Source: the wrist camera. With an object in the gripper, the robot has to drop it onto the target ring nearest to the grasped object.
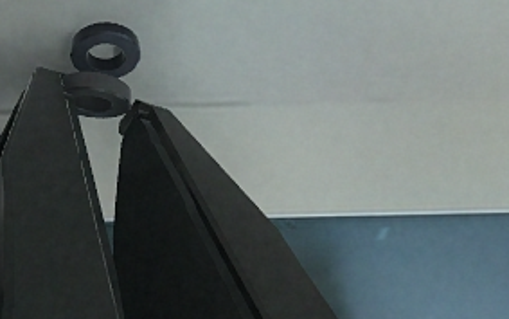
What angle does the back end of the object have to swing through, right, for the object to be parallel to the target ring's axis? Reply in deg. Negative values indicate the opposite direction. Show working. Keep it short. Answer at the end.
Leading end at (93, 87)
10 mm back along its center line: (85, 176)
If it were straight, that would be at (95, 166)
The difference has a component of 10.3 px left
At about 9.14 px/mm, that's 10.3 / 9.14 = 1.1 mm
Its back end leans asin(1.1 / 10) = 6° that way, so its leading end points right
=> 6
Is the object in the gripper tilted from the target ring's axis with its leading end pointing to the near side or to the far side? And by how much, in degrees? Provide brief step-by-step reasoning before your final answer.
If it were straight, the object would be seen about 53° from end-on
It's seen about 68° from end-on
Its back end leans 68 - 53 = 15° to the far side, so its leading end points to the near side
=> near side, 15 degrees
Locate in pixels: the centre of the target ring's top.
(105, 57)
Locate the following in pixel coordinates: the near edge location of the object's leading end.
(91, 70)
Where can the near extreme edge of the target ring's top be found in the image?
(105, 32)
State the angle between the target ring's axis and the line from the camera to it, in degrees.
50 degrees
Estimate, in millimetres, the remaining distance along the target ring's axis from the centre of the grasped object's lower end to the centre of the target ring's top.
4.6 mm
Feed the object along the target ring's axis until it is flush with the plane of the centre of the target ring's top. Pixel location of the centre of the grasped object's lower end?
(93, 57)
